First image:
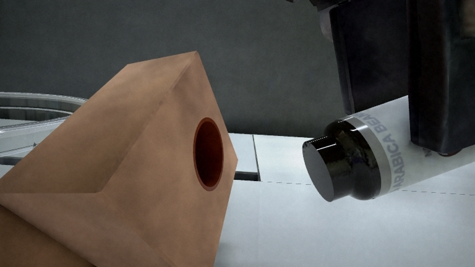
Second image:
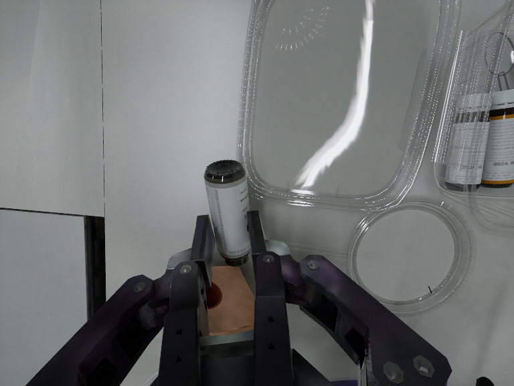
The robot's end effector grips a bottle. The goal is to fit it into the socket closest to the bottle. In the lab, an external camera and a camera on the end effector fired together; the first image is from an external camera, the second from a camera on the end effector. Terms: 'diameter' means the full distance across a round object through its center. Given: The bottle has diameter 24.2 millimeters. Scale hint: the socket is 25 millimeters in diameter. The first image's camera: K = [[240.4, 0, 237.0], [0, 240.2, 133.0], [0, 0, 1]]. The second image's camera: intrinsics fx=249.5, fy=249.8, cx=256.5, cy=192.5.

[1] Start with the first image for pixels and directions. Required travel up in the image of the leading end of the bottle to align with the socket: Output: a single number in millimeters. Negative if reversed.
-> 7.1
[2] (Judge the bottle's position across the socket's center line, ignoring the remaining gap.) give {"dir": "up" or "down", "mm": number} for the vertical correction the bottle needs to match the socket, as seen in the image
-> {"dir": "up", "mm": 7.1}
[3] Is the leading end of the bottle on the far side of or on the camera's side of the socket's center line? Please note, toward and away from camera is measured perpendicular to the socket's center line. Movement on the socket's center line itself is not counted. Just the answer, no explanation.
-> Camera's side
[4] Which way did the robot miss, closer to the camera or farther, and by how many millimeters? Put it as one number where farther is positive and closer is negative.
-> -11.0 mm
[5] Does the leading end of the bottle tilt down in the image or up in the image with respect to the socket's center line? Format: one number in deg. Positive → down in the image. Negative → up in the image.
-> 17
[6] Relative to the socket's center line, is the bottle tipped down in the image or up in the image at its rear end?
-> Up
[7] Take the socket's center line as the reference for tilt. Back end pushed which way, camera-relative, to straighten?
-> Toward the camera.
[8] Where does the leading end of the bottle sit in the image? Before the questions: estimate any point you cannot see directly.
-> (316, 171)
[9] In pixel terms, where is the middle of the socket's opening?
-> (210, 153)
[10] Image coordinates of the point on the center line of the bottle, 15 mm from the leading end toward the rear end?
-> (364, 154)
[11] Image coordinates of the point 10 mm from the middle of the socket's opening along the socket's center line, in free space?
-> (235, 152)
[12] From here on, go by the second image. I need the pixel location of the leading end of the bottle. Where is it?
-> (236, 256)
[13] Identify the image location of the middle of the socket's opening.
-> (204, 293)
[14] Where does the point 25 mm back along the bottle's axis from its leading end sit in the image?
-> (232, 229)
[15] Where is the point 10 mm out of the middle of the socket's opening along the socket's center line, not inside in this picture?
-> (207, 283)
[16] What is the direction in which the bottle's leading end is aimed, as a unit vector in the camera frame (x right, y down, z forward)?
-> [0.06, 0.85, 0.53]
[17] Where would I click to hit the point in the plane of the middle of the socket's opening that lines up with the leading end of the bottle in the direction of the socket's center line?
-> (221, 295)
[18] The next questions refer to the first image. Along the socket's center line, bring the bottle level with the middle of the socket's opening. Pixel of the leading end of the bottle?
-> (197, 174)
